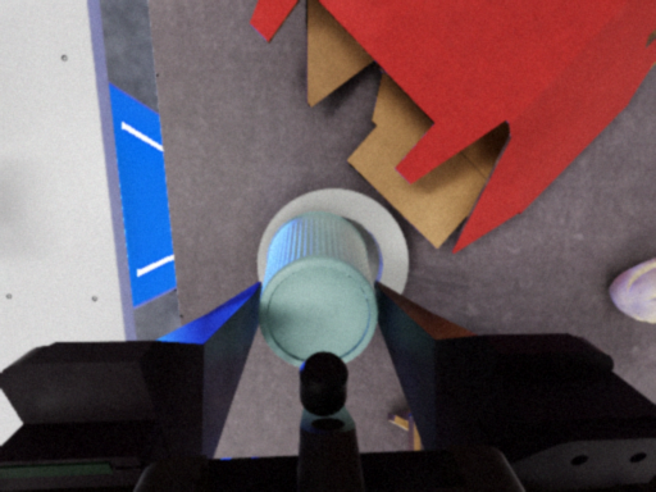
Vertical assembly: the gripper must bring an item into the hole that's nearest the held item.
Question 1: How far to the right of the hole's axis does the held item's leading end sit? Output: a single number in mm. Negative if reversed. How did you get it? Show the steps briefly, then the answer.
Leading end at (317, 261), hole at (333, 265)
Gap along the axis ≈ 5.2 mm
Pushed straight in, it lands at (317, 260)
Its miss has a component of 16.0 px to the left
Scale that way ≈ 1.14 px/mm
Offset = 16.0 / 1.14 = 14.0 mm
So: -14.0

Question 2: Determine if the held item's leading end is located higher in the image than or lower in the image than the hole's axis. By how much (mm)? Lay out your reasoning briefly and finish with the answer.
Leading end at (317, 261), hole at (333, 265)
Gap along the axis ≈ 5.2 mm
Pushed straight in, it lands at (317, 260)
Its miss has a component of 5.5 px toward the top of the picture
Scale that way ≈ 1.13 px/mm
Offset = 5.5 / 1.13 = 4.9 mm
So: Higher, 4.9 mm

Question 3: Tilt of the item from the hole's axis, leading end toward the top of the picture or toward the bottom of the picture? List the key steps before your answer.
Leading end at (317, 261)
50 mm back along its center line: (318, 279)
If it were straight, that would be at (317, 274)
The difference has a component of 4.7 px toward the bottom of the picture
At about 1.48 px/mm, that's 4.7 / 1.48 = 3.2 mm
Its back end leans asin(3.2 / 50) = 4° that way, so its leading end points toward the top of the picture
So: Up
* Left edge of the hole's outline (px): (284, 266)
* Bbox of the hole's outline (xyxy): [284, 216, 382, 313]
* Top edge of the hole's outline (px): (334, 216)
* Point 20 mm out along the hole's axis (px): (335, 270)
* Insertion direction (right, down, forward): [-0.04, -0.11, 0.99]
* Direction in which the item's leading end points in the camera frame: [-0.04, -0.18, 0.98]
